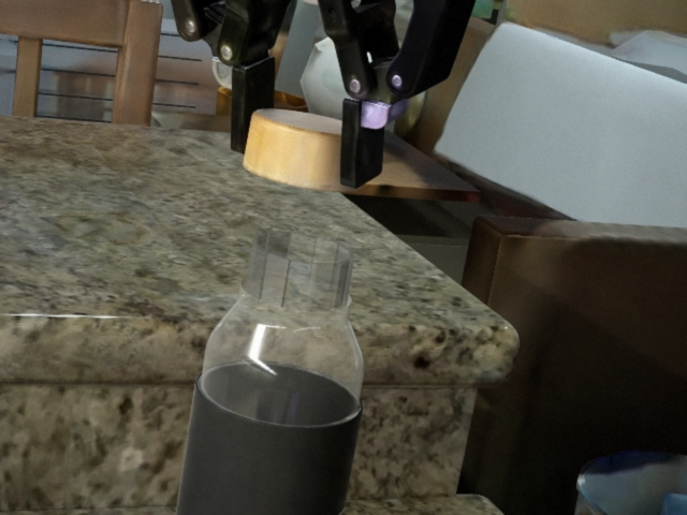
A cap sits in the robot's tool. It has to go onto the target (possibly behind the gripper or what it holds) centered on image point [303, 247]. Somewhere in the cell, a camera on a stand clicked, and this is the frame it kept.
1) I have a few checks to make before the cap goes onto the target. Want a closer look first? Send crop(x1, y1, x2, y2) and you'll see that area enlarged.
crop(180, 70, 390, 280)
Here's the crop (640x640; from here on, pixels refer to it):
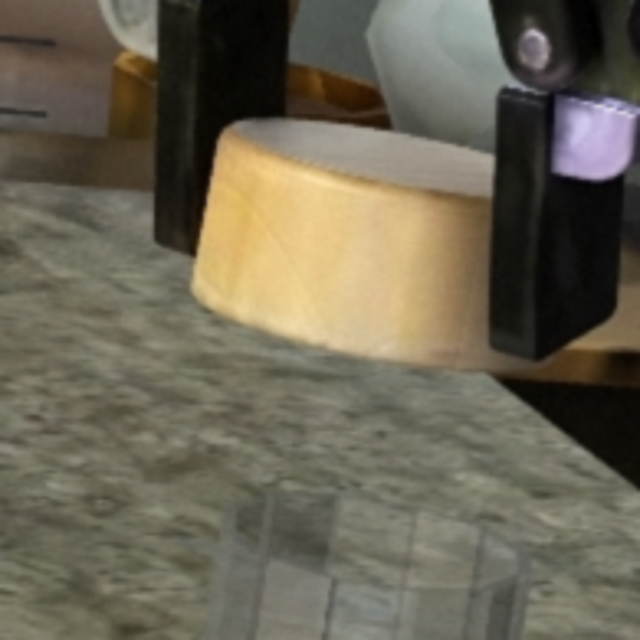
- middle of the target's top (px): (377, 540)
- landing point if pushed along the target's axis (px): (339, 521)
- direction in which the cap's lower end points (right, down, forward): [-0.19, 0.95, 0.23]
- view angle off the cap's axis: 79 degrees
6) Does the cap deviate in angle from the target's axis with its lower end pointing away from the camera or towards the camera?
towards
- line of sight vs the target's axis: 74 degrees
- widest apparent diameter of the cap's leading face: 369 px
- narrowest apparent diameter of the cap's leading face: 67 px
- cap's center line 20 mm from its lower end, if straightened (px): (395, 182)
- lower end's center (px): (372, 326)
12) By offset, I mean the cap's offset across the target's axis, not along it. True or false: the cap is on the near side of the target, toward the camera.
False
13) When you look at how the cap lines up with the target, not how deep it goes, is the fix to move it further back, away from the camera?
No
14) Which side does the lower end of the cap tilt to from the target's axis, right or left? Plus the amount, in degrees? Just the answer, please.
left, 2 degrees
